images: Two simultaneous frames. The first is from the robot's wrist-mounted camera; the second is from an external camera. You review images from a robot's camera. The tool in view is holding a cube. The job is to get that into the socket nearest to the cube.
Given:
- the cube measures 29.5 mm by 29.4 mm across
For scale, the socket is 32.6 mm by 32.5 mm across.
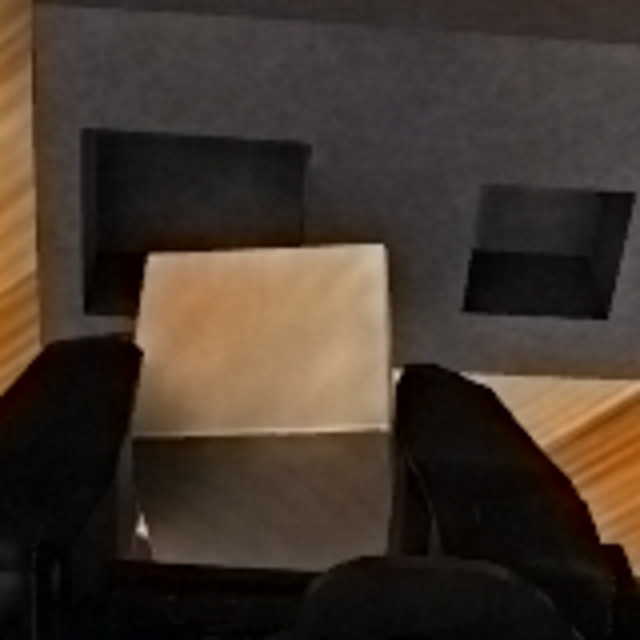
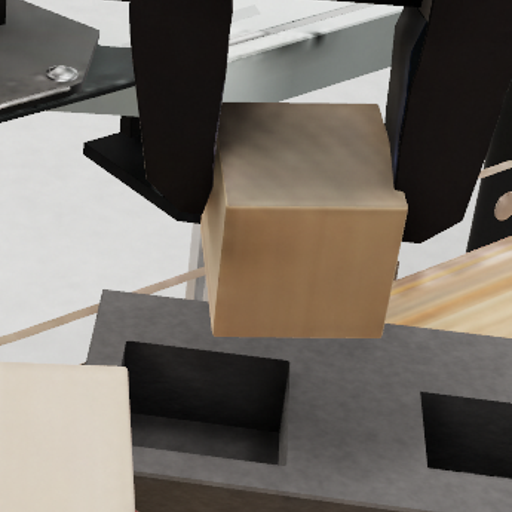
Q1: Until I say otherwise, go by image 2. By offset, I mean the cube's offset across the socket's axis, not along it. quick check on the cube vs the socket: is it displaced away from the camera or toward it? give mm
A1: away from the camera, 3.4 mm
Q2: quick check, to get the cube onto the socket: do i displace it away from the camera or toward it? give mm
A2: toward the camera, 3.4 mm
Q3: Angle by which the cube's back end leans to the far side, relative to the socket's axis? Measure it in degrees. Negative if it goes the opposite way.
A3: -10
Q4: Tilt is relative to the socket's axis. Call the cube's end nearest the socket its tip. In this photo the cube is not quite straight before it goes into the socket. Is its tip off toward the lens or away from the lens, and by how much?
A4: Away from the lens, 10°
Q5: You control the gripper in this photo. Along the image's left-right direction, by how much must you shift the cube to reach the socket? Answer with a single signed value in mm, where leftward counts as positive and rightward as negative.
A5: +12.7 mm
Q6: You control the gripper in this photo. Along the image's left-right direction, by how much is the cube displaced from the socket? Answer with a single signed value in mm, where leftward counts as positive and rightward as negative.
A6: -12.7 mm
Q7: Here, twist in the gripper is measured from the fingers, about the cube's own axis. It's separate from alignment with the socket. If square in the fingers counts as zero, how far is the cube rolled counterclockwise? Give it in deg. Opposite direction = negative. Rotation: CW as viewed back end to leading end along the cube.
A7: 8
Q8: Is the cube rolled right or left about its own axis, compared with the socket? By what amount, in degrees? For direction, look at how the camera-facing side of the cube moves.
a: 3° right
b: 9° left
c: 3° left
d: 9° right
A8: d
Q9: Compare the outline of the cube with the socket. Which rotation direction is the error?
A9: Counterclockwise
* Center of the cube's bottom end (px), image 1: [276, 329]
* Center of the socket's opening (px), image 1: [191, 232]
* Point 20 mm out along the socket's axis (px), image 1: [181, 313]
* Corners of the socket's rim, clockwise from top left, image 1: [80, 127], [311, 142], [295, 329], [82, 314]
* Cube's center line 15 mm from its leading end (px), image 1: [272, 418]
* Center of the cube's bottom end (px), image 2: [287, 282]
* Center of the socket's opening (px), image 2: [201, 399]
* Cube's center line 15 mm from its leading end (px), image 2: [296, 218]
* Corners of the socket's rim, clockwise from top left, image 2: [126, 340], [290, 360], [286, 466], [106, 442]
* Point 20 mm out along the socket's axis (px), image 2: [211, 311]
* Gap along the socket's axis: 2.63 cm
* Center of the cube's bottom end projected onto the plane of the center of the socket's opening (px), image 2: [270, 398]
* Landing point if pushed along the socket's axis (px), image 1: [280, 220]
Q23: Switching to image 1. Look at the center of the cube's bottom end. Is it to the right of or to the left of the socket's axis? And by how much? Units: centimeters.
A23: 1.27 cm right
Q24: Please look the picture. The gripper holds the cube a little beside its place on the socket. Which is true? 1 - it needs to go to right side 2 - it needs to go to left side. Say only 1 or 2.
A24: 2
